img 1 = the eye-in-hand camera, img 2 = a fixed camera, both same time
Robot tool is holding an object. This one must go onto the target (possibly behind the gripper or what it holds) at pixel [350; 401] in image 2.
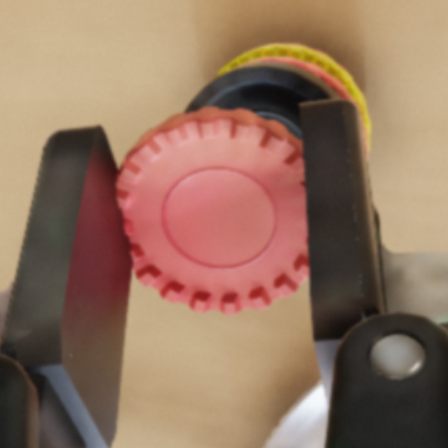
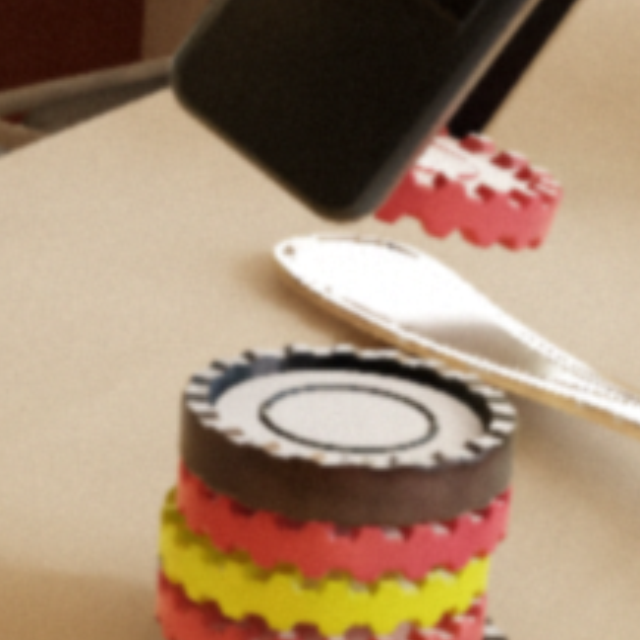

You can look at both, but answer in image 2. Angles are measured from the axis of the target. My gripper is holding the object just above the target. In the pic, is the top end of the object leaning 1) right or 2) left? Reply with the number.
1
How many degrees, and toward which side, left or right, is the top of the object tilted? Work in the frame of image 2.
14 degrees, right
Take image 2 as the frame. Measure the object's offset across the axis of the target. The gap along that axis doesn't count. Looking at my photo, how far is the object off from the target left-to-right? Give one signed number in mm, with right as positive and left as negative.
+1 mm
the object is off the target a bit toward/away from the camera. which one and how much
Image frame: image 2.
toward, 2 mm
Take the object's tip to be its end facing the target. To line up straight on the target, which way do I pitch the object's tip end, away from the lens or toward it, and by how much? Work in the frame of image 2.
Away from the lens, 6°
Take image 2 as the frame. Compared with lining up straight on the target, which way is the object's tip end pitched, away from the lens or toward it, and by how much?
Toward the lens, 6°
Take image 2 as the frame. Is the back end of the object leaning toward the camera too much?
No
